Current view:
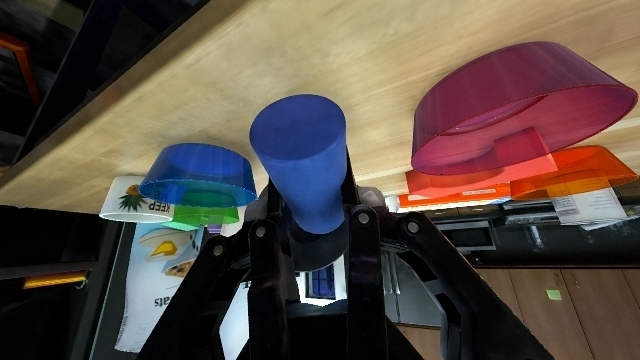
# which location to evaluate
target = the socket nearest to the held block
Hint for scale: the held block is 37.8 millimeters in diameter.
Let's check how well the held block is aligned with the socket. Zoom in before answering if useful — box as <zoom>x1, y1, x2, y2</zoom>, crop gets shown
<zoom>230, 80, 430, 280</zoom>
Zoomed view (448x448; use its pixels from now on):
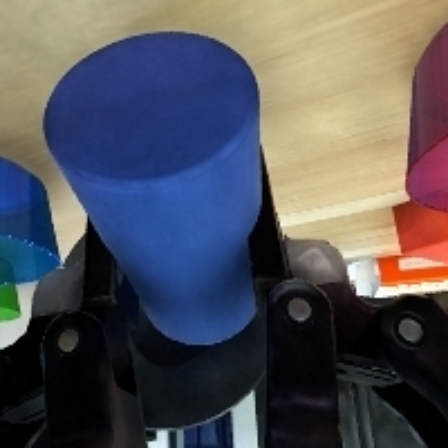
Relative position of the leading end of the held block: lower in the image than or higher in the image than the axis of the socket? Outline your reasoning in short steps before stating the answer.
Leading end at (201, 286), socket at (165, 303)
Gap along the axis ≈ 7.8 mm
Pushed straight in, it lands at (203, 291)
Its miss has a component of 11.5 px up in the image
Scale that way ≈ 3.06 px/mm
Offset = 11.5 / 3.06 = 3.8 mm
So: higher
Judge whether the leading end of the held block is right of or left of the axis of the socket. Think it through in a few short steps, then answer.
Leading end at (201, 286), socket at (165, 303)
Gap along the axis ≈ 7.8 mm
Pushed straight in, it lands at (203, 291)
Its miss has a component of 37.7 px right
Scale that way ≈ 3.06 px/mm
Offset = 37.7 / 3.06 = 12.3 mm
So: right
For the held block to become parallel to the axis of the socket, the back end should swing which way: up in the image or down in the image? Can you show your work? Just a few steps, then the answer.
Leading end at (201, 286)
50 mm back along its center line: (174, 190)
If it were straight, that would be at (187, 237)
The difference has a component of 49.8 px up in the image
At about 4.4 px/mm, that's 49.8 / 4.4 = 11.3 mm
Its back end leans asin(11.3 / 50) = 13° that way, so its leading end points down in the image
So: down
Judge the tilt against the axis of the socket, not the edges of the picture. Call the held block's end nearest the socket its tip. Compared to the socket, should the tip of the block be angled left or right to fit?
Left.
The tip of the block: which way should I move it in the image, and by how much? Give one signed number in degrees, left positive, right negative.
4°
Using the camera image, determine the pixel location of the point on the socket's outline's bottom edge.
(163, 366)
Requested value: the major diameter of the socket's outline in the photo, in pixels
123 px
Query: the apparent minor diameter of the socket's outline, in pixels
118 px
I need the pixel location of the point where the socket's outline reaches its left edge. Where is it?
(105, 303)
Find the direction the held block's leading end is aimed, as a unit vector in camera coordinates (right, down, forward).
[0.12, 0.54, 0.84]
